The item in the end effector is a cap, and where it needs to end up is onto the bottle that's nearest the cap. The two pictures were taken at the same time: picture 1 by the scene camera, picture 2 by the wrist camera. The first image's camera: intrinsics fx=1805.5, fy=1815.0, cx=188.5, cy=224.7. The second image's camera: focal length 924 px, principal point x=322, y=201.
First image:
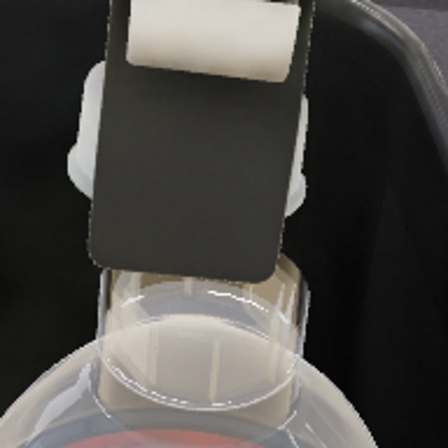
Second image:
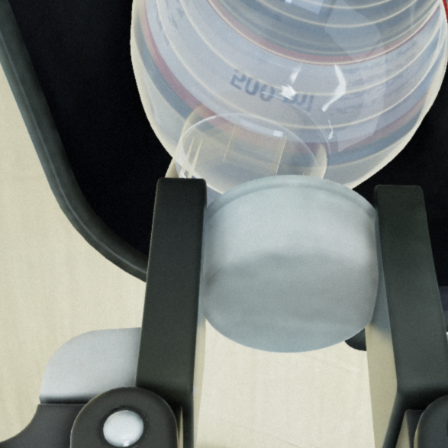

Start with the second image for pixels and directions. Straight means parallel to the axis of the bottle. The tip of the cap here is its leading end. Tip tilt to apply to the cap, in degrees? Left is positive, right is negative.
-12°
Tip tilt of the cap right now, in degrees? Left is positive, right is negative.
+12°
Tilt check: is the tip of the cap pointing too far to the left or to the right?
left
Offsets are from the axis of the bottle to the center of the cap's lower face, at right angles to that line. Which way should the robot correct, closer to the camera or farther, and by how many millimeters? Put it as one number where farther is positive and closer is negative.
+4.7 mm
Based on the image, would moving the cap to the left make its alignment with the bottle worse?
No
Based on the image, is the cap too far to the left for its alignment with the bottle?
No
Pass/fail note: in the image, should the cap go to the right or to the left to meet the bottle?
To the left
